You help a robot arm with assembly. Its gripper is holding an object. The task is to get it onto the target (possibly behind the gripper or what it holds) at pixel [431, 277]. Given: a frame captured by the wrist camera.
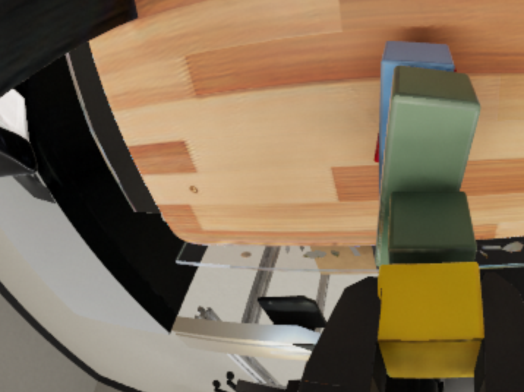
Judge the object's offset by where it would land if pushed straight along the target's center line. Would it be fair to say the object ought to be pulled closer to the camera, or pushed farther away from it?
pushed
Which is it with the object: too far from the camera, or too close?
Too close to the camera, 2 mm.
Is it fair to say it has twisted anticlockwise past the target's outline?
Yes
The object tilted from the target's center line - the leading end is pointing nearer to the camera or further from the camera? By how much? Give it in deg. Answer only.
Nearer, 0.1 degrees
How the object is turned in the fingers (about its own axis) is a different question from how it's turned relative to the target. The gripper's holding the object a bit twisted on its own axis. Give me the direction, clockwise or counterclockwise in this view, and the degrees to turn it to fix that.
Clockwise, 3.9°
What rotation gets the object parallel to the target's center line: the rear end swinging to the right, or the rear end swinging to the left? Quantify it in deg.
Right, 3.9 degrees
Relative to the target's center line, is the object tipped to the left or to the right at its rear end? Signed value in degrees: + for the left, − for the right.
3.9
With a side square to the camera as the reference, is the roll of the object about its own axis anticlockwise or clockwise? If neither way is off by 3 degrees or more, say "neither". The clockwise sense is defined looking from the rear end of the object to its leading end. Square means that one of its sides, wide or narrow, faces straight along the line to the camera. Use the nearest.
Anticlockwise
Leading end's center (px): (432, 289)
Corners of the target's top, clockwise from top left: (387, 248), (478, 247), (467, 299), (391, 300)
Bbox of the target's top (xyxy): [387, 247, 478, 300]
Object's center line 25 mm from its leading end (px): (430, 358)
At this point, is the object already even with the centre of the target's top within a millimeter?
No
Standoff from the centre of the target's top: 6 mm
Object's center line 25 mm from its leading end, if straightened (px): (436, 358)
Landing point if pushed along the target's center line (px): (431, 273)
